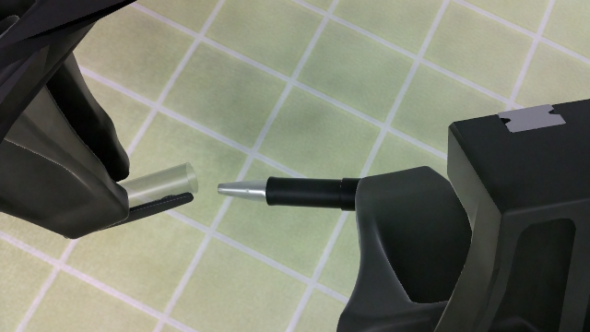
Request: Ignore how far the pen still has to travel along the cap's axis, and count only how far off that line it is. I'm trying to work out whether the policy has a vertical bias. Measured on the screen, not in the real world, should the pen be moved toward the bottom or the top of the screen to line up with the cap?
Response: Top
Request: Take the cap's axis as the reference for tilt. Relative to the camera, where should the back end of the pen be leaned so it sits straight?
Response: Away from the camera
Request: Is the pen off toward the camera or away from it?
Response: toward
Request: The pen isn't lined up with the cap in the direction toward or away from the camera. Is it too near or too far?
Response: Too near
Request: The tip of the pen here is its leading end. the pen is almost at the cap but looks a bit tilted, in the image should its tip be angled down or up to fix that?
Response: its tip should be angled down.
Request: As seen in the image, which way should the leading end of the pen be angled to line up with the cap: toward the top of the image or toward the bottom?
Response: bottom
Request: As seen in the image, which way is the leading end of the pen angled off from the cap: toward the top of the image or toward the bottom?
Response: top
